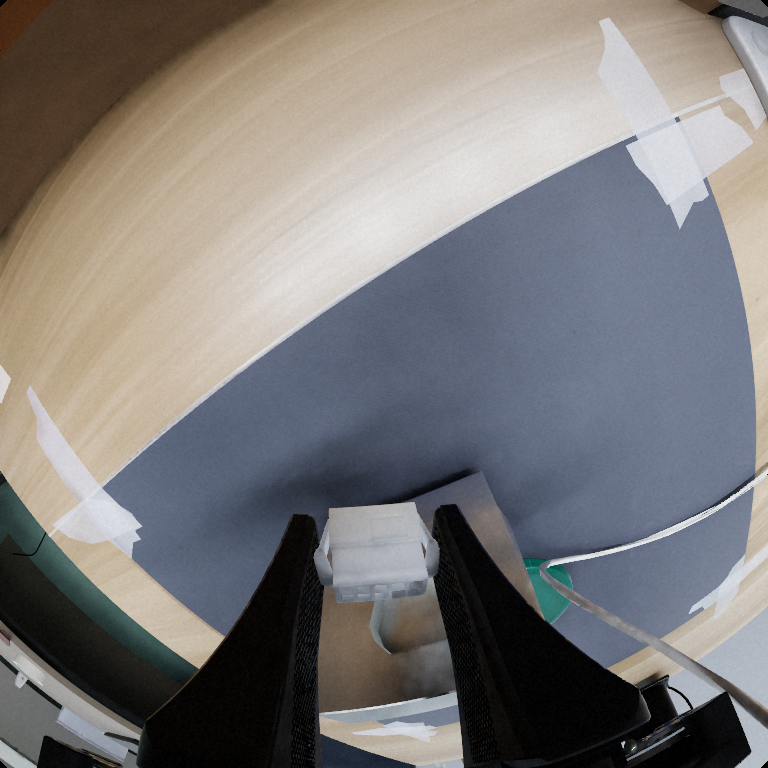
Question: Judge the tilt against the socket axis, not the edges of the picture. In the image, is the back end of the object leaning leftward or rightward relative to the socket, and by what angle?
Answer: Rightward, 24°
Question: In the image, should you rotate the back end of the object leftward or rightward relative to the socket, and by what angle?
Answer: Leftward, 24°
